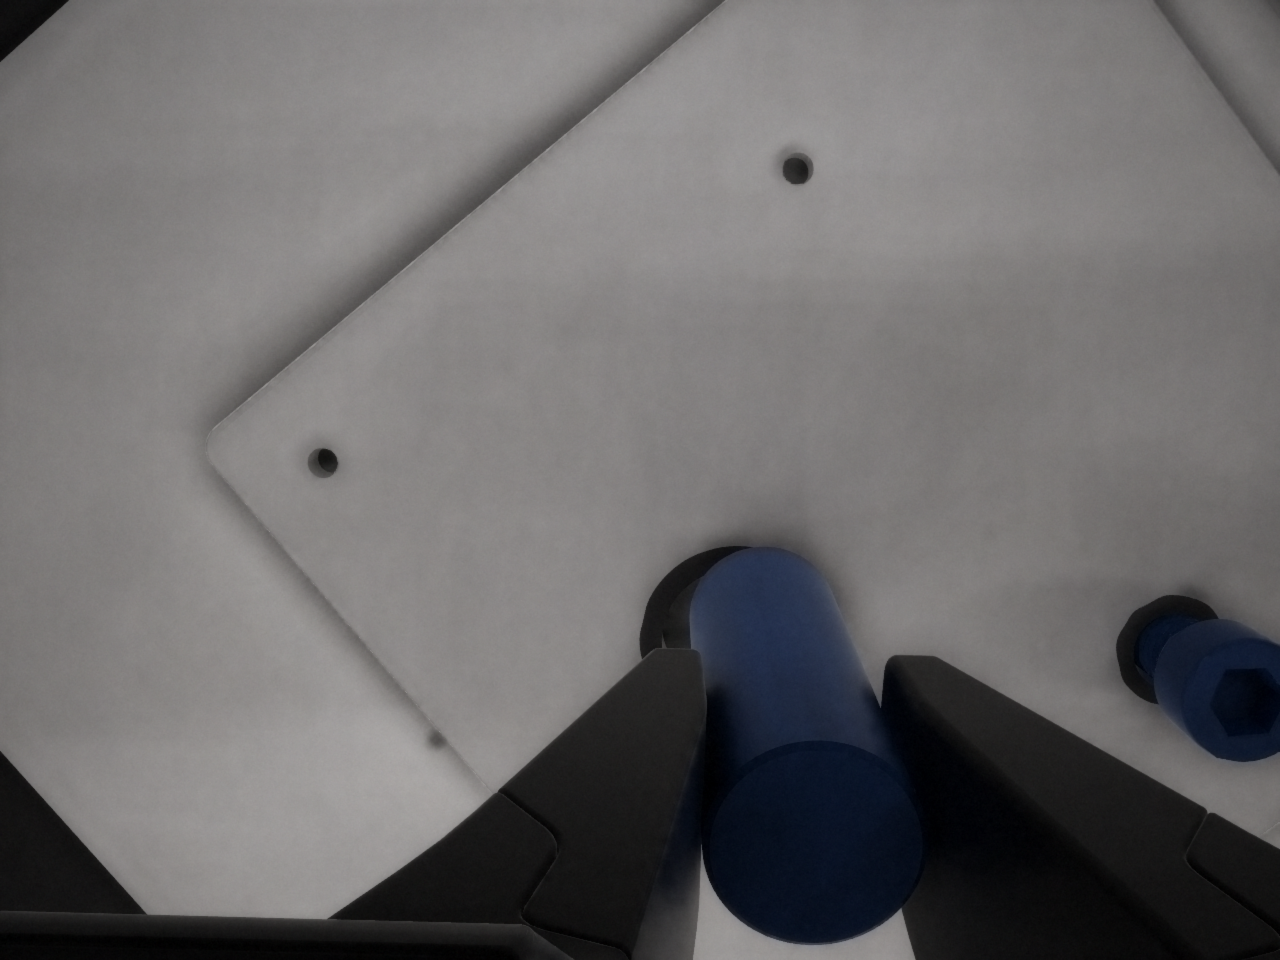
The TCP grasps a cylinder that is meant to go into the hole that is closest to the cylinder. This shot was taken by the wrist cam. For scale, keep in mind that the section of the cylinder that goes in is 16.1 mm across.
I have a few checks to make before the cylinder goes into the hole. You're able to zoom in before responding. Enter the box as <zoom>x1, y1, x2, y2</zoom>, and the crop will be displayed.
<zoom>480, 450, 990, 960</zoom>
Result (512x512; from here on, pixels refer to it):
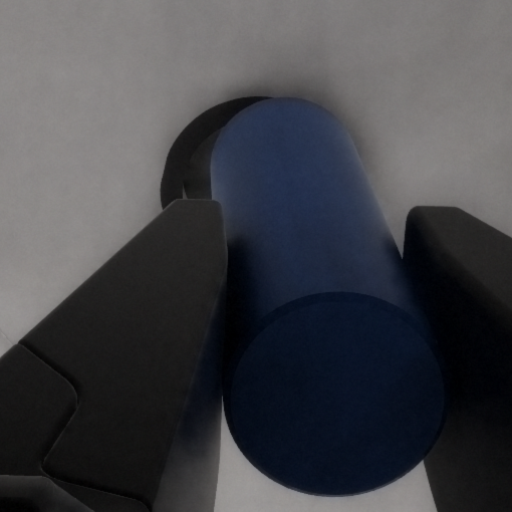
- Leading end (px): (283, 165)
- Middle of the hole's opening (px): (256, 191)
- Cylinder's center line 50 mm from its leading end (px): (342, 396)
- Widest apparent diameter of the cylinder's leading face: 147 px
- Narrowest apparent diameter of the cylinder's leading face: 138 px
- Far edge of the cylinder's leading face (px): (300, 232)
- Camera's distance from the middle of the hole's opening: 14.4 cm
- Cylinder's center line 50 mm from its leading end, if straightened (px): (339, 342)
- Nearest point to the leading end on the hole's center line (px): (258, 201)
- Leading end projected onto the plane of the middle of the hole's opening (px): (280, 157)

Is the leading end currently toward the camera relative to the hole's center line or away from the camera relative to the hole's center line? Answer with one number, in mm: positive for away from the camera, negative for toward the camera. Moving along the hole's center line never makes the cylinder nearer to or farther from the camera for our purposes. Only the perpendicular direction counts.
-3.1

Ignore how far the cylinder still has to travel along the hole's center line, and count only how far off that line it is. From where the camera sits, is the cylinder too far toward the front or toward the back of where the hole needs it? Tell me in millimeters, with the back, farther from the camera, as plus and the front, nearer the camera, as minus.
-3.1 mm

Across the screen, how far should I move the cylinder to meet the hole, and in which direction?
3.6 mm to the left

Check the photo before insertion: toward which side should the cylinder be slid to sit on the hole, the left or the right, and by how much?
The left, 3.6 mm

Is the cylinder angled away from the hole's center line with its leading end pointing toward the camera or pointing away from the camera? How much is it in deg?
Toward, 5°
